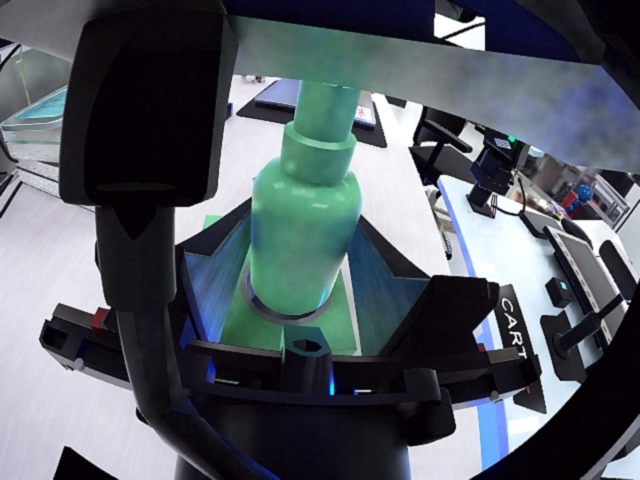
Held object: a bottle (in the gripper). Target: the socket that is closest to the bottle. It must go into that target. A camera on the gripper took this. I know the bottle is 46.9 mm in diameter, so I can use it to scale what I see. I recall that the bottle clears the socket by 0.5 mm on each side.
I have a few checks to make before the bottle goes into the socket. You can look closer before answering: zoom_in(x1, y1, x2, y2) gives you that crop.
zoom_in(120, 70, 490, 440)
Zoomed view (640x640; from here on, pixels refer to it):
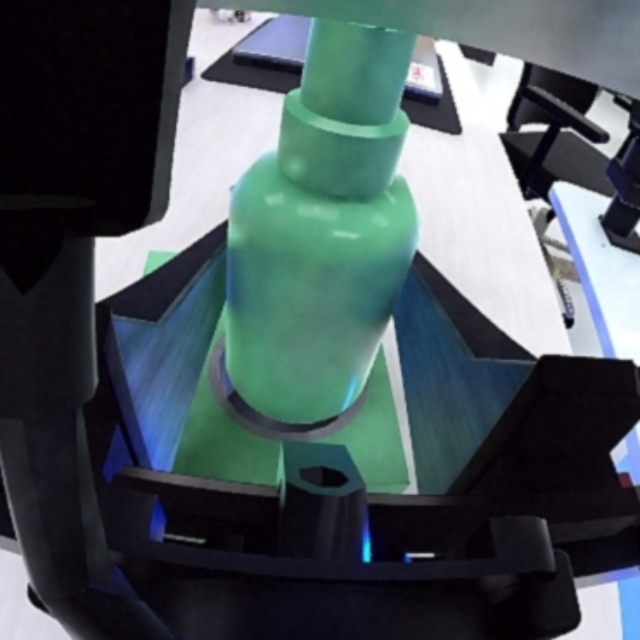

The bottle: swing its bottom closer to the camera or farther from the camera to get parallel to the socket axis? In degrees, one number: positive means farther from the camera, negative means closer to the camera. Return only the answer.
0

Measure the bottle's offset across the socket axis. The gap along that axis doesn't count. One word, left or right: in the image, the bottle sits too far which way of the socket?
right

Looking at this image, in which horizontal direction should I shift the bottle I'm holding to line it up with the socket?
To the left.

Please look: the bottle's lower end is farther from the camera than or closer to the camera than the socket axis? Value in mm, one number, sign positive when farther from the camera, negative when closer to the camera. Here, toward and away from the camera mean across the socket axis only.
0.6

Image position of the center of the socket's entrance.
[289, 370]

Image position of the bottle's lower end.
[296, 365]

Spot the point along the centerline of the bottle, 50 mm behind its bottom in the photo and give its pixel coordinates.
[318, 252]

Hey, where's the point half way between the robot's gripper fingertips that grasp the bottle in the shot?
[315, 245]

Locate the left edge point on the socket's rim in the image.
[219, 356]

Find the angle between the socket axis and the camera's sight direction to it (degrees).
36°

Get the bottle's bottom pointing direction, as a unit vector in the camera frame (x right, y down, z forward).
[-0.19, 0.70, 0.69]

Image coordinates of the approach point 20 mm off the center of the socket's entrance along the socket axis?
[295, 332]

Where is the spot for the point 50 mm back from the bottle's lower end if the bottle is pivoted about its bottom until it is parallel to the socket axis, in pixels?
[318, 252]

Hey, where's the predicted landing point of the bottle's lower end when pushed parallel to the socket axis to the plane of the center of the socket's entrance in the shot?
[295, 369]

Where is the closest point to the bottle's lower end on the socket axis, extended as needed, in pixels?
[290, 366]
